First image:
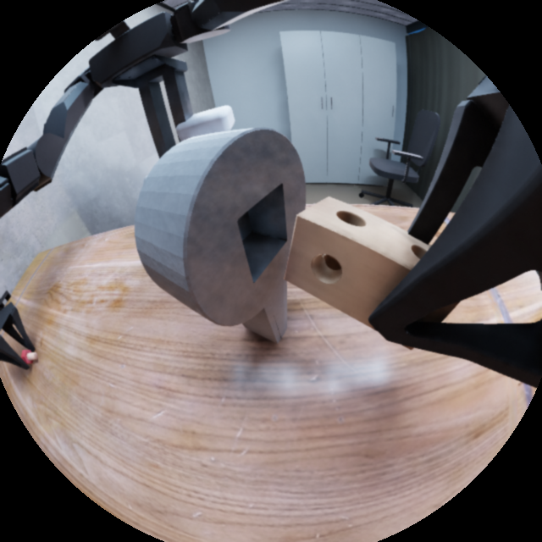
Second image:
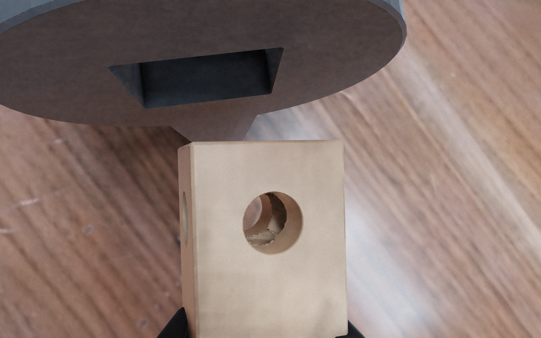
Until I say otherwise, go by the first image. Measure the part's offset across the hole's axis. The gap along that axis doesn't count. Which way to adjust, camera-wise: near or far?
Near.

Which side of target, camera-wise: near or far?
Far.

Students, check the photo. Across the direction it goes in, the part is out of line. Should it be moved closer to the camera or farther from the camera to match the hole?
Closer

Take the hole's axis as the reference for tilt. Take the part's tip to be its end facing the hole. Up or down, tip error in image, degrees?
Up 9°

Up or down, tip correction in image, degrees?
Down 9°

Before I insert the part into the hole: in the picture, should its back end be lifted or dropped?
Lifted

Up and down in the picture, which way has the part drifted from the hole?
Up

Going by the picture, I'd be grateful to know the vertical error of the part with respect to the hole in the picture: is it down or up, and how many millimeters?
Up, 2.8 mm
